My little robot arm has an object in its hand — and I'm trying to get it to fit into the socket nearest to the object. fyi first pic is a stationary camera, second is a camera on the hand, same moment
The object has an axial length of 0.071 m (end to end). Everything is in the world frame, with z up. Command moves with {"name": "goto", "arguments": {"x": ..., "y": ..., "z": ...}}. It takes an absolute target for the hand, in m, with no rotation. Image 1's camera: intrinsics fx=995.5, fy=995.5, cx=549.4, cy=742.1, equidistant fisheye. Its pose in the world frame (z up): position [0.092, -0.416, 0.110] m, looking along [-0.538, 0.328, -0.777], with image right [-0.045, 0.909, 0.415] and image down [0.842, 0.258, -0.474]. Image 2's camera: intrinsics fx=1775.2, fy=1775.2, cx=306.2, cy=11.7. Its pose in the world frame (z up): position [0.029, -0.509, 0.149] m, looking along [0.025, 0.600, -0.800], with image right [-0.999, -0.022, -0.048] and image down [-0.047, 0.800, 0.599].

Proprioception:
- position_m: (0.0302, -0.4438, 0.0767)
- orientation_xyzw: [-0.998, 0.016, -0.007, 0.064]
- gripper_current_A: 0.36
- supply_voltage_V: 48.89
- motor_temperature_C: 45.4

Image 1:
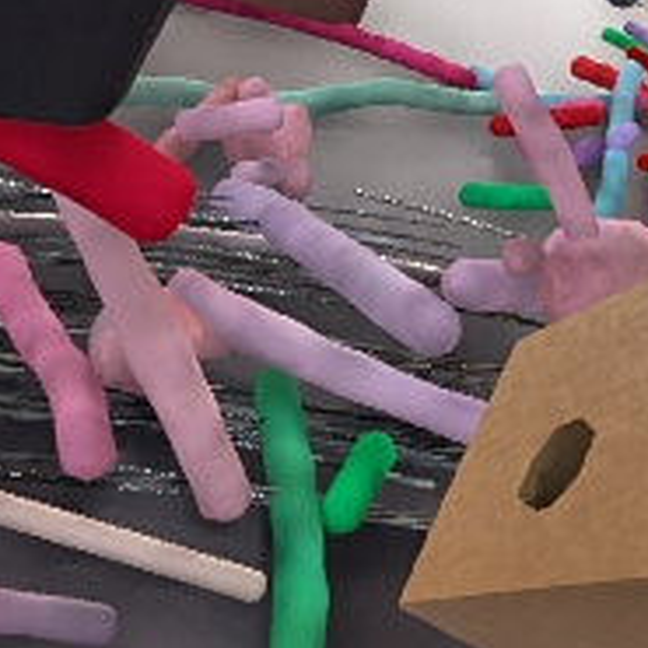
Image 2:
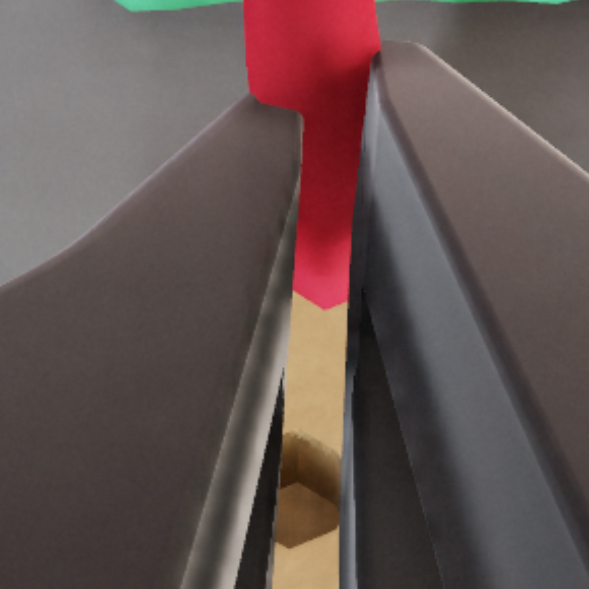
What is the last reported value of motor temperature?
45.4 C
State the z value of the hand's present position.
0.0767 m
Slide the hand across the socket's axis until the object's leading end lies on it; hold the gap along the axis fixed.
{"name": "goto", "arguments": {"x": 0.0322, "y": -0.4438, "z": 0.0766}}
